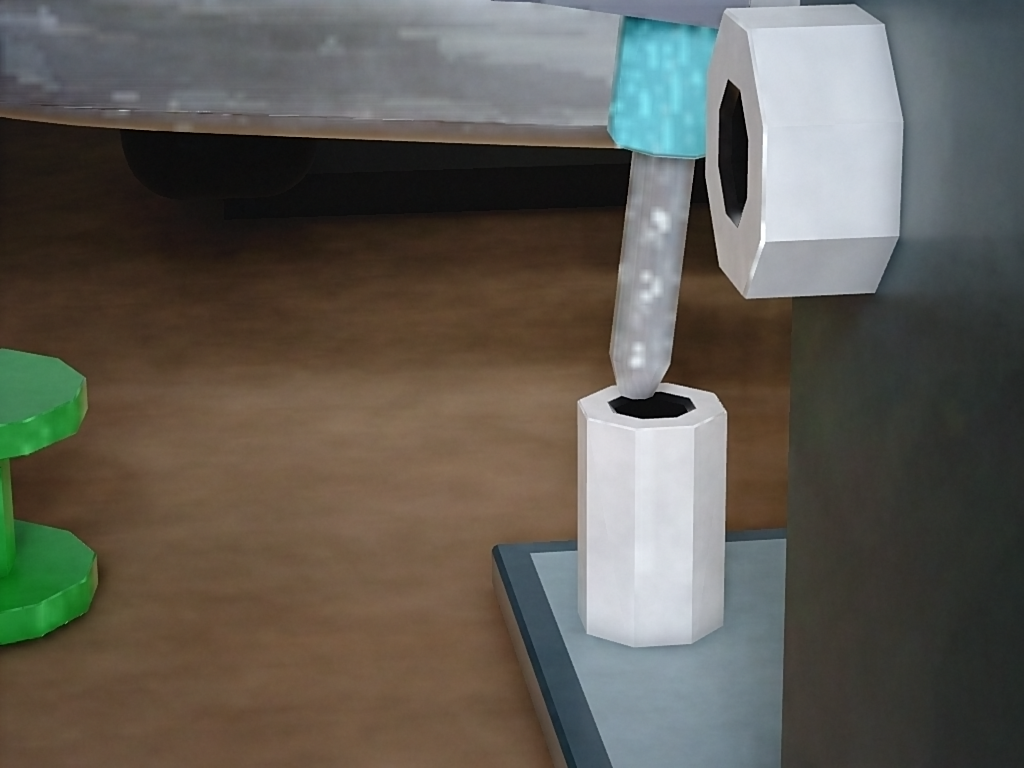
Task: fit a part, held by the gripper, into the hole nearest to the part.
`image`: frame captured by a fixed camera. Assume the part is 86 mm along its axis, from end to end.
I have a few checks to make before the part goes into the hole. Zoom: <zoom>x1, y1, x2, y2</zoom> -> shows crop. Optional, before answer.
<zoom>490, 210, 730, 450</zoom>
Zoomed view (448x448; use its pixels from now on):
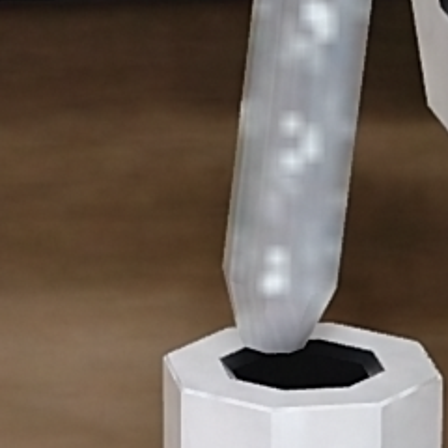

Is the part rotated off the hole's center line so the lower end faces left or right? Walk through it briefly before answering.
Lower end at [271, 344]
20 mm back along its center line: [298, 115]
If it were straight, that would be at [272, 114]
The difference has a component of 25.9 px right
At about 12.16 px/mm, that's 25.9 / 12.16 = 2.1 mm
Its back end leans asin(2.1 / 20) = 6° that way, so its lower end points left
=> left

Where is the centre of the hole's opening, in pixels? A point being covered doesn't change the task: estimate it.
[302, 364]

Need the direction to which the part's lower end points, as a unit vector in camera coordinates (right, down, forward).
[-0.10, 0.94, 0.31]

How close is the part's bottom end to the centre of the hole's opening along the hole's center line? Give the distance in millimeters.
1.7 mm

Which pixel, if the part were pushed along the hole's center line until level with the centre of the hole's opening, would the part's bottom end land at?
[271, 363]

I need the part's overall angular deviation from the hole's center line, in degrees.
6
